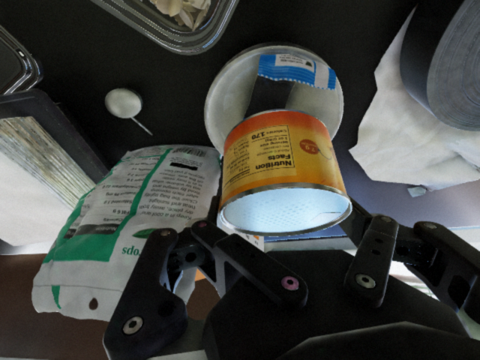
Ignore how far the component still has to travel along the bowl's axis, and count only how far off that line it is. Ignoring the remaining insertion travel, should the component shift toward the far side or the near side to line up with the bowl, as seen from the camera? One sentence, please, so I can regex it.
It should shift toward the near side.
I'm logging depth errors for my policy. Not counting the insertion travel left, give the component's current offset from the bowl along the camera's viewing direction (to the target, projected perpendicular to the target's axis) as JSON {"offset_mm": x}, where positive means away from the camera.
{"offset_mm": 10.7}
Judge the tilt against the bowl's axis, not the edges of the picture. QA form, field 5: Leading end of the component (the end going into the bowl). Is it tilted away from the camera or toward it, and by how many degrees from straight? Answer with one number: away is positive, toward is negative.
-14°
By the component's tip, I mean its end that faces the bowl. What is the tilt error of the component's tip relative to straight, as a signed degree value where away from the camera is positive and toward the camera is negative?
-14°
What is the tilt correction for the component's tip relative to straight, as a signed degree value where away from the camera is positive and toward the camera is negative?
+14°
